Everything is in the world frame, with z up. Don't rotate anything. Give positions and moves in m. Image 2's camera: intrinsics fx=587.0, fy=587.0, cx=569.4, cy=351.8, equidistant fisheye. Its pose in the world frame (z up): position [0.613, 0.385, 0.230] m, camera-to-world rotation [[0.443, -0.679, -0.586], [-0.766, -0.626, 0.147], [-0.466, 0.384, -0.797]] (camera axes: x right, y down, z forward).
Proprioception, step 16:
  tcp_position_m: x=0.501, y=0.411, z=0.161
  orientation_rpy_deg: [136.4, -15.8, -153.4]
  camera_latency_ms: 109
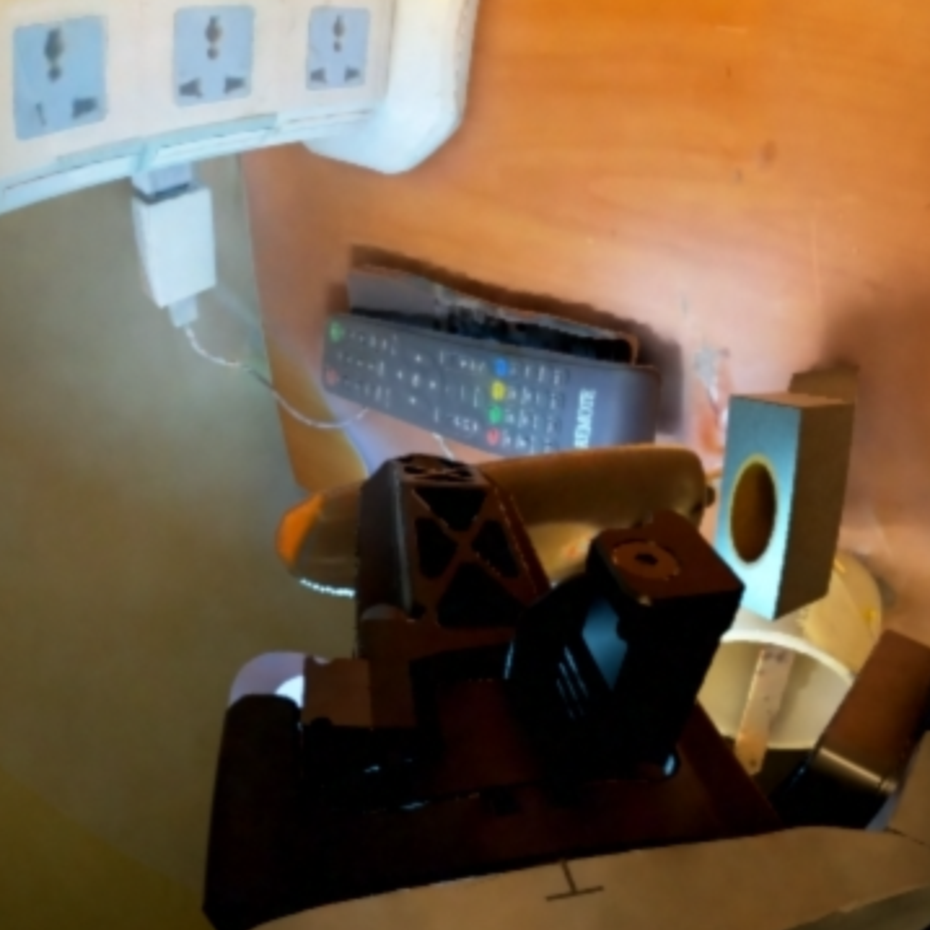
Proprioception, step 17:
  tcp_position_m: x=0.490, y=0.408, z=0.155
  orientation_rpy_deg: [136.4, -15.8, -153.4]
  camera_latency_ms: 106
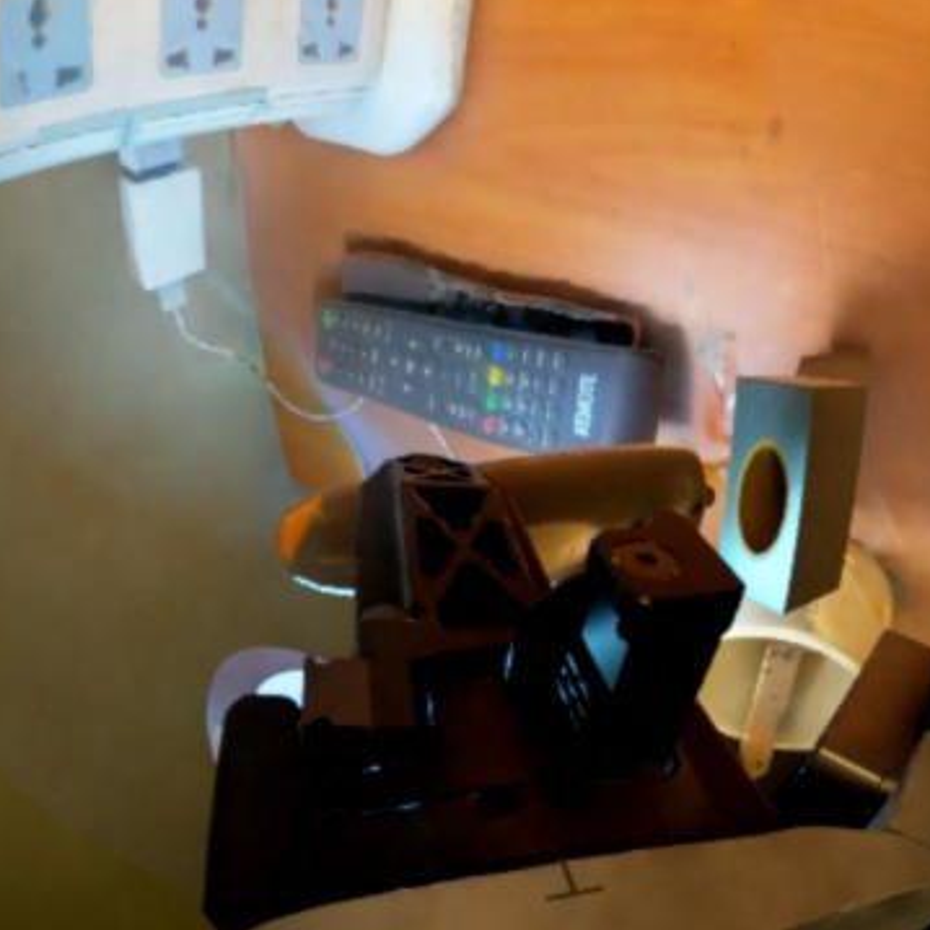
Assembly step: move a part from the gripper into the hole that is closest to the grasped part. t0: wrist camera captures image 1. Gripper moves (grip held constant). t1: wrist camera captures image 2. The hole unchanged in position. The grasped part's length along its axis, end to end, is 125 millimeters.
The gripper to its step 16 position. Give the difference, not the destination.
x=0.011, y=0.003, z=0.006
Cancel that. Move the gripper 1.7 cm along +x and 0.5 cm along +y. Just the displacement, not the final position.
x=0.017, y=0.005, z=0.000
